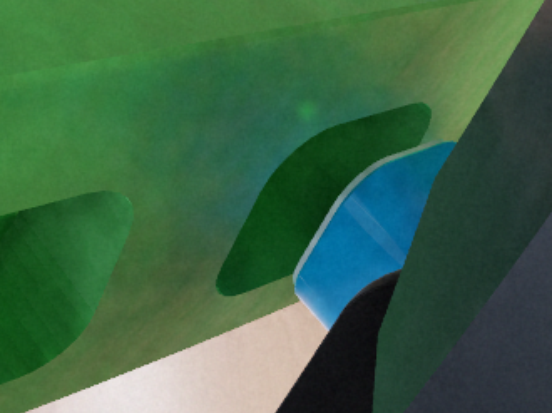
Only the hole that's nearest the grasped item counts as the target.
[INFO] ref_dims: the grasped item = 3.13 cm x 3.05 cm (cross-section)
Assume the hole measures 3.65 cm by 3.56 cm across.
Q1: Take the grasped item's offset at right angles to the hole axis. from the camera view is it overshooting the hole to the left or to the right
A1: to the right
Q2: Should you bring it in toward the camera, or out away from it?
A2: In toward the camera
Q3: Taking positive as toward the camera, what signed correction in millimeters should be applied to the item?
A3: +12 mm
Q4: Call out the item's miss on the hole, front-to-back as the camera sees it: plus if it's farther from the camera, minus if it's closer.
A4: +12 mm
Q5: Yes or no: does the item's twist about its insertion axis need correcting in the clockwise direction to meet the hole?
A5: No
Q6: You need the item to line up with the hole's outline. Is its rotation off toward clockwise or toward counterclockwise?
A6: It's off toward clockwise.
